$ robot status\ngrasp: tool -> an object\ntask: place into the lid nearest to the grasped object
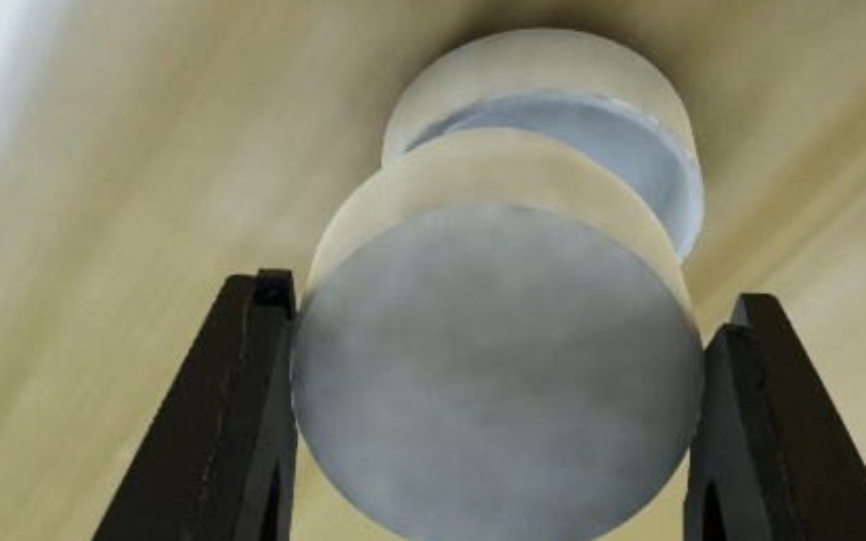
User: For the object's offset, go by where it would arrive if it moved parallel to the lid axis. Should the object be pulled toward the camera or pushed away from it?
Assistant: pushed
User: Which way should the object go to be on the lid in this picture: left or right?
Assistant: right
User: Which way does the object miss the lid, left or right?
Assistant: left
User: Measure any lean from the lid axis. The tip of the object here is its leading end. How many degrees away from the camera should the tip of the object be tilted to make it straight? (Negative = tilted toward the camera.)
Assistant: -20°
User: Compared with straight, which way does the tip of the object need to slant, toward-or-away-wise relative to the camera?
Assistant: Toward the camera
